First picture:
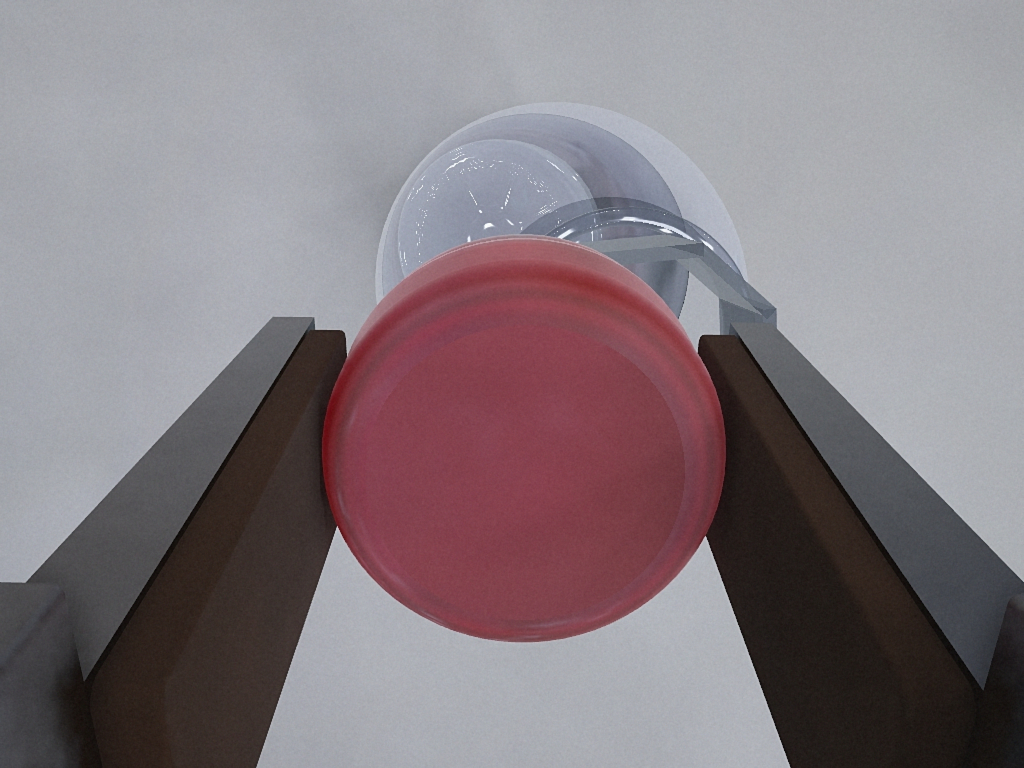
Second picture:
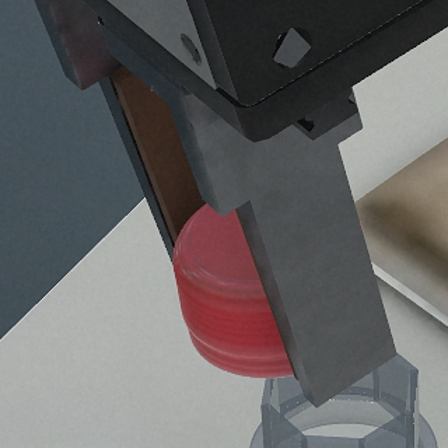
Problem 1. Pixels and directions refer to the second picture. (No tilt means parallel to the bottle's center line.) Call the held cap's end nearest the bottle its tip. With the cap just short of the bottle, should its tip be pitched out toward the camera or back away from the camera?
Back away from the camera
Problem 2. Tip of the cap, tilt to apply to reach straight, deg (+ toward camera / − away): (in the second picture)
-2.0°
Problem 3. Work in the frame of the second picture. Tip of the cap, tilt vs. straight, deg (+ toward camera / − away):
2.0°
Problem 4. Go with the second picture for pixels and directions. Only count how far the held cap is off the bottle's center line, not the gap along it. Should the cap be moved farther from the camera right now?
No
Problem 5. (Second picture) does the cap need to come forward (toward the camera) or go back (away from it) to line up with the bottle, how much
forward, 11.9 mm
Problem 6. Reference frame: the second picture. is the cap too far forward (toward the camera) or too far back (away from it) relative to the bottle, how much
too far back, 11.9 mm
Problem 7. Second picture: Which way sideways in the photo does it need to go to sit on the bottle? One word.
right
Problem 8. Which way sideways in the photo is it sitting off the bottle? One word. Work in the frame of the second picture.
left
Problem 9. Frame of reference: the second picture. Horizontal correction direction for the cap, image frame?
right
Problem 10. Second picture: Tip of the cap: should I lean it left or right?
Left.
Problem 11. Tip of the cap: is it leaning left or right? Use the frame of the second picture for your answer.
Right.
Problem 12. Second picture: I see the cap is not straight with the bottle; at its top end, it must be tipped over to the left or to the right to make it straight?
It must be tipped to the right.
